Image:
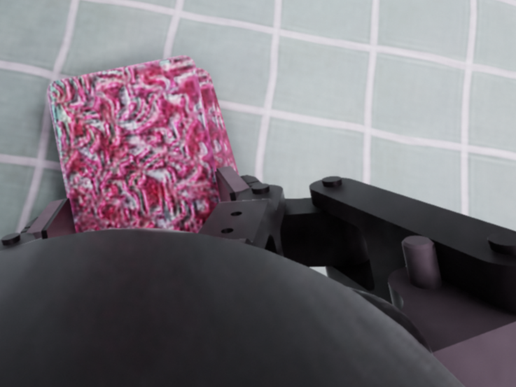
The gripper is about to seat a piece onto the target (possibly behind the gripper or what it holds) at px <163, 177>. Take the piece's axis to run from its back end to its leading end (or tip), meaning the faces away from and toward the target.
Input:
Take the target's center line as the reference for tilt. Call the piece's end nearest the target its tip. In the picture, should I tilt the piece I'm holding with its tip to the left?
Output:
Yes

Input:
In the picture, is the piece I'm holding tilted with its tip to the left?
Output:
No

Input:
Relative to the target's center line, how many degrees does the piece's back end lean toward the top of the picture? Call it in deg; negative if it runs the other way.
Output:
-15

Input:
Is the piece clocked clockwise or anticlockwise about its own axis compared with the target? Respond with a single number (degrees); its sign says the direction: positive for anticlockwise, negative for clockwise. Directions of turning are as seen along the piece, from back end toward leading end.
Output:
0

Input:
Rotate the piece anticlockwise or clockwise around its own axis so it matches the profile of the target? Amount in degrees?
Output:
0°

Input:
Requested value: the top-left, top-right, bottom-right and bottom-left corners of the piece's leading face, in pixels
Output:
x=99, y=71, x=193, y=52, x=239, y=286, x=143, y=298

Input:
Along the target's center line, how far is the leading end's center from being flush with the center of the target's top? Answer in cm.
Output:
Can't tell exactly from nearly end-on: about 0.60 to 2.50 cm. A look from the side would help.

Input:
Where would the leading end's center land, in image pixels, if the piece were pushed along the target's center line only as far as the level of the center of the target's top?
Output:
x=162, y=176
